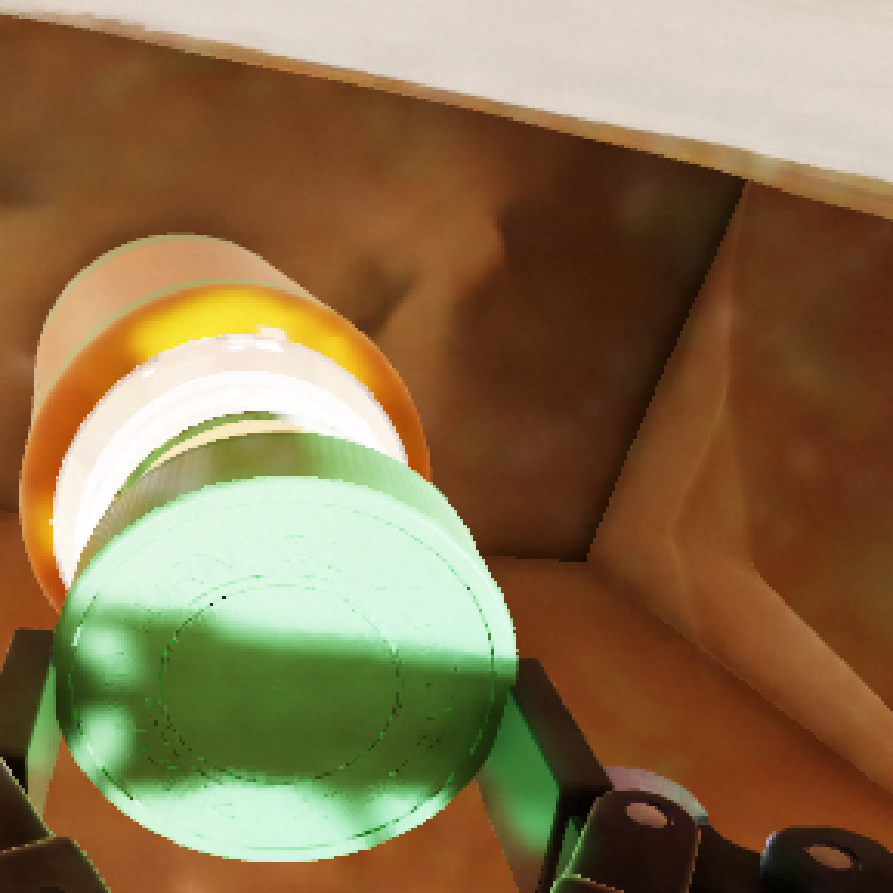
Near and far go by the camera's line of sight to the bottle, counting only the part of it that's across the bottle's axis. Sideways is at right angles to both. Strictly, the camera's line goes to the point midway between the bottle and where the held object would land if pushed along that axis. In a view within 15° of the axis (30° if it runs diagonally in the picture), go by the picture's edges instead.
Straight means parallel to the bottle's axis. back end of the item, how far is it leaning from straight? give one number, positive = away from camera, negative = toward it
+3°

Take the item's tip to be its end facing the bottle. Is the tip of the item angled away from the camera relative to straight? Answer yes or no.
no

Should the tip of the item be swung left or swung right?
It should be swung left.

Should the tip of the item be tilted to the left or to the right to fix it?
The tip should be tilted to the left.

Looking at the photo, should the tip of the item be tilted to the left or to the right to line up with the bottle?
To the left.
